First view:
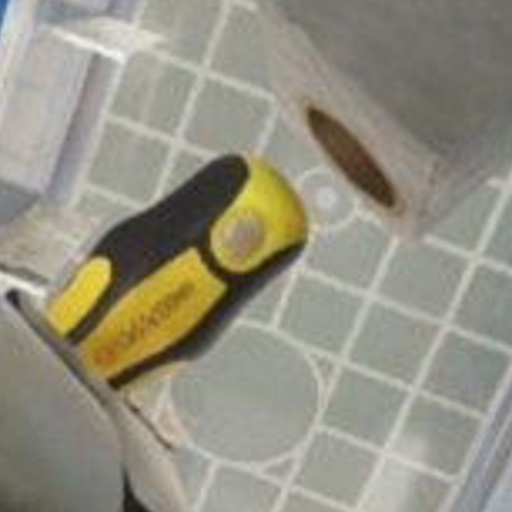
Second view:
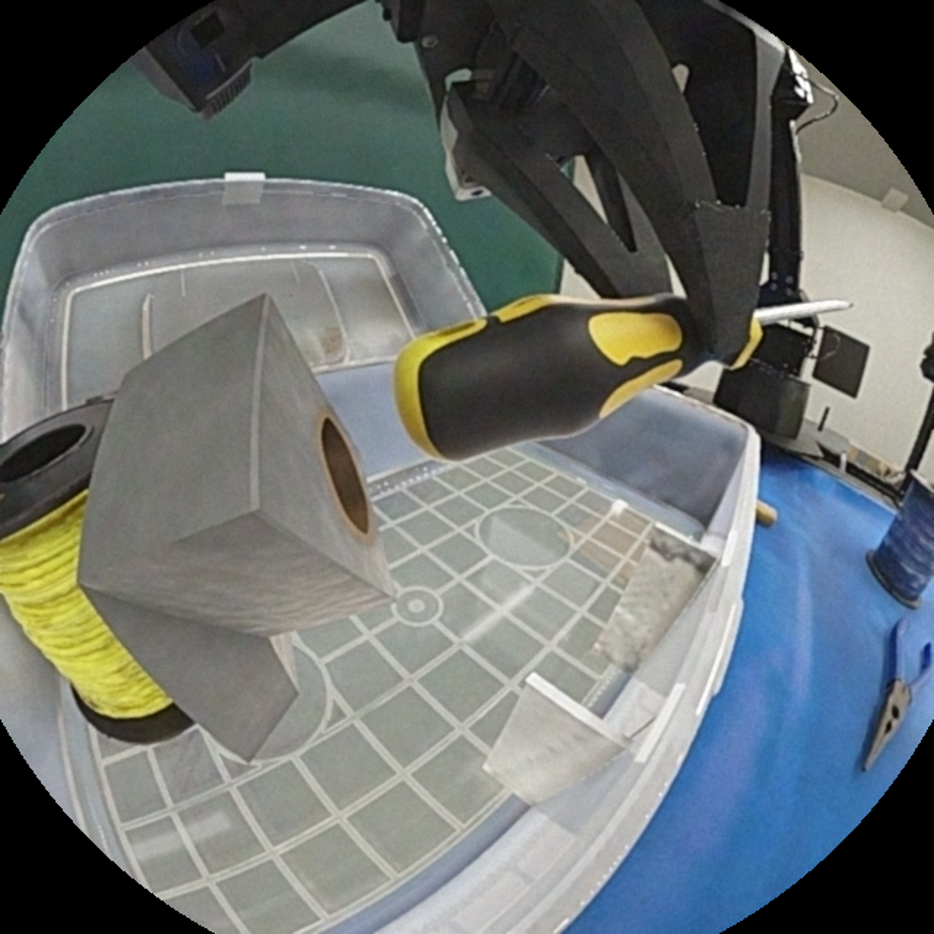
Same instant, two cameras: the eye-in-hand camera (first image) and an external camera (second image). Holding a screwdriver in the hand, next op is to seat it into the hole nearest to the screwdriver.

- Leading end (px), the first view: [287, 183]
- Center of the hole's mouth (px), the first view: [349, 157]
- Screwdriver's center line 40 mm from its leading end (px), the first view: [120, 322]
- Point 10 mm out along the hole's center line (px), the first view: [313, 188]
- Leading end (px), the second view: [397, 412]
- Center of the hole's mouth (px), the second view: [346, 475]
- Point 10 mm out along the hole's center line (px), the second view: [388, 460]
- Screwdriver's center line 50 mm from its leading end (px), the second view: [628, 345]
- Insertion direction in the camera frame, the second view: [-0.94, 0.33, -0.09]
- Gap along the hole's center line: 15.6 mm
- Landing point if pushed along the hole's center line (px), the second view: [320, 440]
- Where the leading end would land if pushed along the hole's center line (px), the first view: [349, 130]
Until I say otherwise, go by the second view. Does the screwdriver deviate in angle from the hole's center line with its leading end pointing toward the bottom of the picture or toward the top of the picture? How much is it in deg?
0 degrees
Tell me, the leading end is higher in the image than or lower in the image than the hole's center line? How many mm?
Higher, 8.4 mm
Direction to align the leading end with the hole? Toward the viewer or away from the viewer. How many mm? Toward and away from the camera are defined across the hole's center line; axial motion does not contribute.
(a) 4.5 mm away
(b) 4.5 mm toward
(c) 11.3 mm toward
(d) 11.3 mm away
d
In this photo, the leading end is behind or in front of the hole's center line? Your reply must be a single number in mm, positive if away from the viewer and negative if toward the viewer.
-11.3
